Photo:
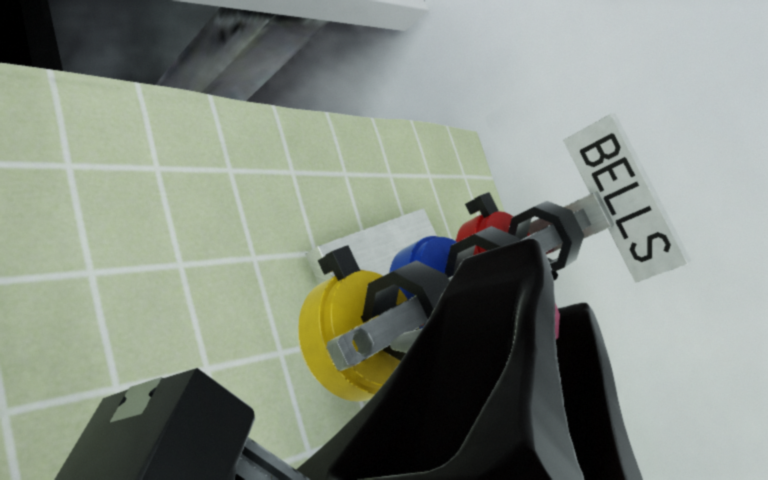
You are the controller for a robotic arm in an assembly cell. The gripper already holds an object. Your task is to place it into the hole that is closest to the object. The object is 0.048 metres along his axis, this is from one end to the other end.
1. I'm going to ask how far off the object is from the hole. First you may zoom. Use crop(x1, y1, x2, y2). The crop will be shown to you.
crop(320, 300, 430, 410)
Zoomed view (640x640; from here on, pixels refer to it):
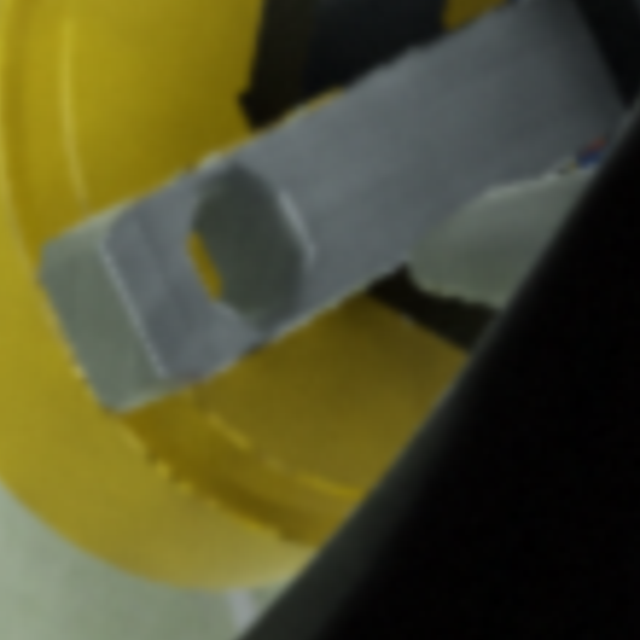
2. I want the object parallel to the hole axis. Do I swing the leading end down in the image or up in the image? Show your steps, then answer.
Leading end at x=420, y=266
10 mm back along its center line: x=575, y=230
If it were straight, that would be at x=567, y=208
The difference has a component of 23.7 px down in the image
At about 22.23 px/mm, that's 23.7 / 22.23 = 1.1 mm
Its back end leans asin(1.1 / 10) = 6° that way, so its leading end points up in the image
Final answer: Down
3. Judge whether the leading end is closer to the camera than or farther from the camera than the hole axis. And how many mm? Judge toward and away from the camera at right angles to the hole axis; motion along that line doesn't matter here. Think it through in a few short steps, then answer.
Leading end at x=420, y=266, hole at x=249, y=247
Gap along the axis ≈ 9.1 mm
Pushed straight in, it lands at x=294, y=315
Its miss has a component of 16.4 px farther from the camera
Scale that way ≈ 14.81 px/mm
Offset = 16.4 / 14.81 = 1.1 mm
Final answer: Farther, 1.1 mm
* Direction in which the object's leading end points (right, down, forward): [-0.70, 0.27, 0.67]
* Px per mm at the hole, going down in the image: 20.7
